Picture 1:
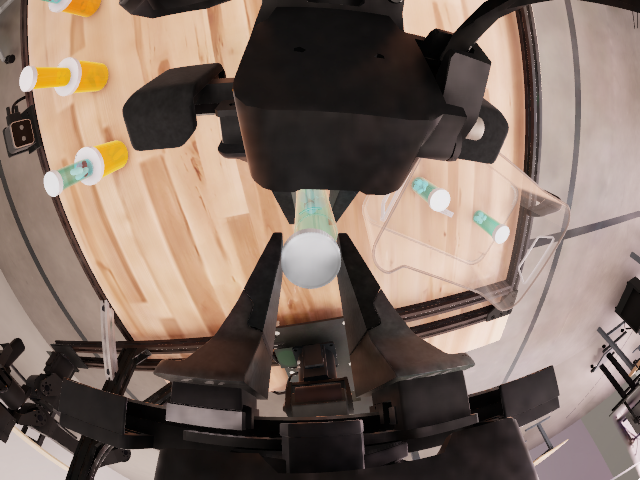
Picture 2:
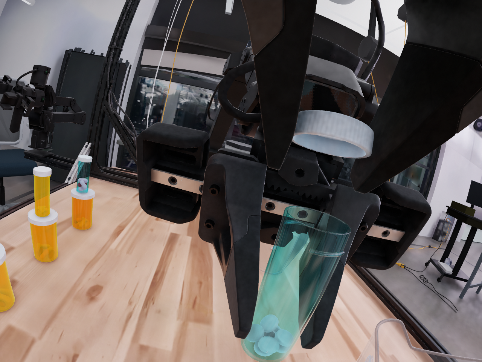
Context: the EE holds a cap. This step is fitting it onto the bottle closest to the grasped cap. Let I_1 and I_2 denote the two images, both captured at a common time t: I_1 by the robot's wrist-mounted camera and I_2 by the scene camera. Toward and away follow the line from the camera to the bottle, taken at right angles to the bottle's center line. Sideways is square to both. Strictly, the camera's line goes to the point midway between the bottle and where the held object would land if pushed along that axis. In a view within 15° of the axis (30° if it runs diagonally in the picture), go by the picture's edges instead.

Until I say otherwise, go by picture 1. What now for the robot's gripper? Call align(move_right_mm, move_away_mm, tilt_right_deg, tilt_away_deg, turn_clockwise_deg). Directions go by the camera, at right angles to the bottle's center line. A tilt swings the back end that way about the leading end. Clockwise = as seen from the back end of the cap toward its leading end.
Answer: align(3.7, 0.2, 0, 10, 0)
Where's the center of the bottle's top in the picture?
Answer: (316, 234)
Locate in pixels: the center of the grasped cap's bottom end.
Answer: (310, 256)
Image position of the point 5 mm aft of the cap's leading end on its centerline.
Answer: (311, 260)
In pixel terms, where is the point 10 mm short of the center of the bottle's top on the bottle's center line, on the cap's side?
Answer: (317, 243)
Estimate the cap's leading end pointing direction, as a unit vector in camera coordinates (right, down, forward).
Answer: [-0.06, -0.29, 0.96]
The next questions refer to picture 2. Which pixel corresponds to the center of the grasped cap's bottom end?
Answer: (329, 146)
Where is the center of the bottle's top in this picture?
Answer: (318, 218)
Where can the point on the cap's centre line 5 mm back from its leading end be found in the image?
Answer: (332, 131)
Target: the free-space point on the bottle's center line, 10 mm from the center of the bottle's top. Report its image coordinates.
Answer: (328, 188)
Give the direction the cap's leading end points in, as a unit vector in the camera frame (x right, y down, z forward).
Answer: [-0.24, 0.97, 0.01]
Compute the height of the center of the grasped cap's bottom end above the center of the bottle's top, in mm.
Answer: 22.4
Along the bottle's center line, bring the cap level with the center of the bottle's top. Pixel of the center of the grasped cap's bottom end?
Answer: (308, 215)
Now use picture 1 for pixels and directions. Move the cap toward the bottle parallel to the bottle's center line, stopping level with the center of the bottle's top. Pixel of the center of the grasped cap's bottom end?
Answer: (308, 234)
